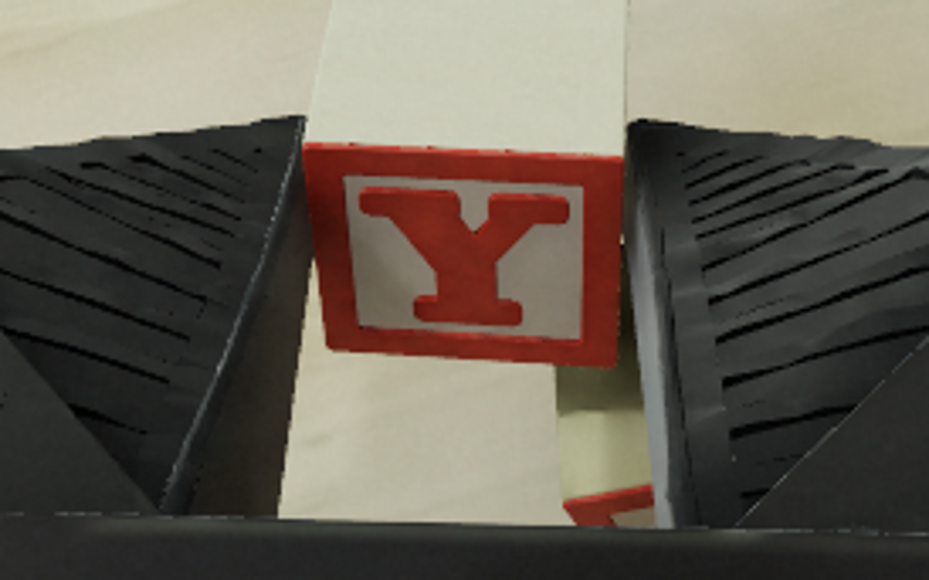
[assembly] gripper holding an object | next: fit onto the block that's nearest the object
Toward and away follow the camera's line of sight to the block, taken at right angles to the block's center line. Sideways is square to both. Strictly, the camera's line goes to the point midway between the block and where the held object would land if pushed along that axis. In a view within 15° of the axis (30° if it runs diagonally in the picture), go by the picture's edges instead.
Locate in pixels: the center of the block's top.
(685, 349)
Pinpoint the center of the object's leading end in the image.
(480, 248)
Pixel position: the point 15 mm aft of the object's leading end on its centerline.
(477, 147)
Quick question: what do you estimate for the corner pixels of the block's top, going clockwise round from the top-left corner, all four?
(545, 260), (804, 197), (849, 453), (559, 508)
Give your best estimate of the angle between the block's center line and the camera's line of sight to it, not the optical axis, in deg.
35 degrees
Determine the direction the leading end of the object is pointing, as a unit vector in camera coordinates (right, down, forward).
[0.08, 0.76, 0.65]
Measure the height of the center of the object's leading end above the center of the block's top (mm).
13 mm
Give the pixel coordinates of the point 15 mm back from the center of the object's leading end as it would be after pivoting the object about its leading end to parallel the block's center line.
(423, 169)
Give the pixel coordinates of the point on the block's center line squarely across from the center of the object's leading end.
(644, 283)
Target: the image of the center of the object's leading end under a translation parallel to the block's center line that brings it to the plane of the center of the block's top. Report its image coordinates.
(526, 311)
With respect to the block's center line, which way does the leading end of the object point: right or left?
left
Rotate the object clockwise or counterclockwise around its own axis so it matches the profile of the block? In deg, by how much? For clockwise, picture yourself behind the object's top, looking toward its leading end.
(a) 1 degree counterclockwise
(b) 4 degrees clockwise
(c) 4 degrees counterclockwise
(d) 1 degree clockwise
c
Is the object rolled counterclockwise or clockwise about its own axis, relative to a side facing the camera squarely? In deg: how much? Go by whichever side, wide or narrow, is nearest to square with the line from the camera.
clockwise, 6 degrees
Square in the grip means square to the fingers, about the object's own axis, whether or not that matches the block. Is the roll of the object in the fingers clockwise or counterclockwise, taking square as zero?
clockwise
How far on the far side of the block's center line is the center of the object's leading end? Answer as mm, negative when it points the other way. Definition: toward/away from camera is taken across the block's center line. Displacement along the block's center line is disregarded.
15
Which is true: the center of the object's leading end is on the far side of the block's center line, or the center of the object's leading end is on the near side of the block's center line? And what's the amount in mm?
far side, 15 mm
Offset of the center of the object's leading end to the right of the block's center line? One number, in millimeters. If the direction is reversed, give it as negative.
-12
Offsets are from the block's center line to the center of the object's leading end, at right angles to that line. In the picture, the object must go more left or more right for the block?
More right
